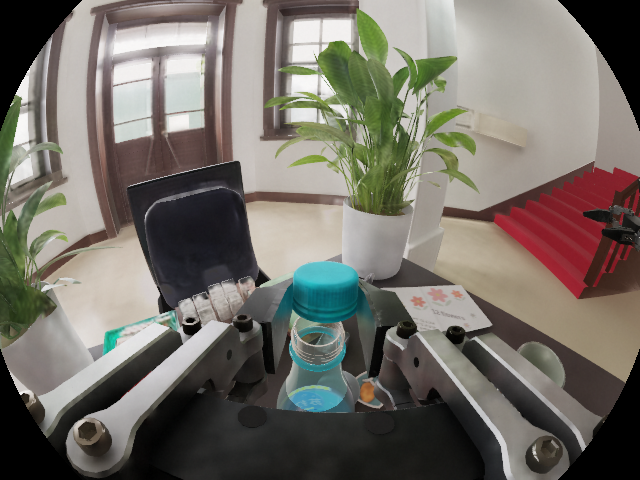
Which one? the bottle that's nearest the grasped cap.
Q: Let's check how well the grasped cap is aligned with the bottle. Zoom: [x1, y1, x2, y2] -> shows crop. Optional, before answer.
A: [250, 250, 380, 380]
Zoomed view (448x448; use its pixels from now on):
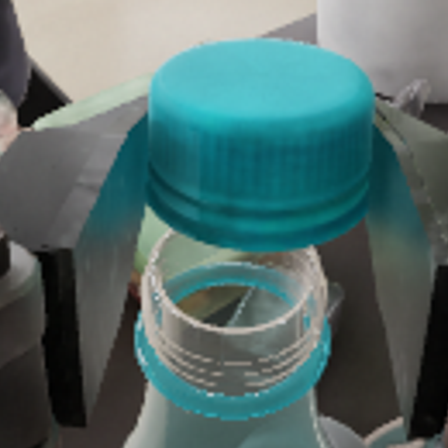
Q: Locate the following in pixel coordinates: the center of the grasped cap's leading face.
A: (258, 186)
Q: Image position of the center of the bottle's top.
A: (234, 269)
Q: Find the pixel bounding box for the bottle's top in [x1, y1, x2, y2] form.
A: [147, 209, 322, 339]
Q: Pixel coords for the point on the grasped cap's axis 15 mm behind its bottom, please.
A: (262, 90)
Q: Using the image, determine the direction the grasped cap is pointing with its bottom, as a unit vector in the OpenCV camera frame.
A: [-0.03, 0.96, 0.27]
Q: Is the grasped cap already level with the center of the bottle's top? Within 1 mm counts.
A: No
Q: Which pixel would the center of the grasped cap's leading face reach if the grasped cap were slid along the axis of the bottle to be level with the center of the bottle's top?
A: (256, 225)
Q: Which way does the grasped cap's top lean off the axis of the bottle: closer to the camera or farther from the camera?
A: Farther
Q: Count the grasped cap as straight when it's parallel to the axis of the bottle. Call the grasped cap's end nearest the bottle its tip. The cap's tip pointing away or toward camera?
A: toward
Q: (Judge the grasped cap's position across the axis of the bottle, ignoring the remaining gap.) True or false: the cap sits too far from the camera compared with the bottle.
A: True
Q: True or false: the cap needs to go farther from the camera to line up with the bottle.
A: False
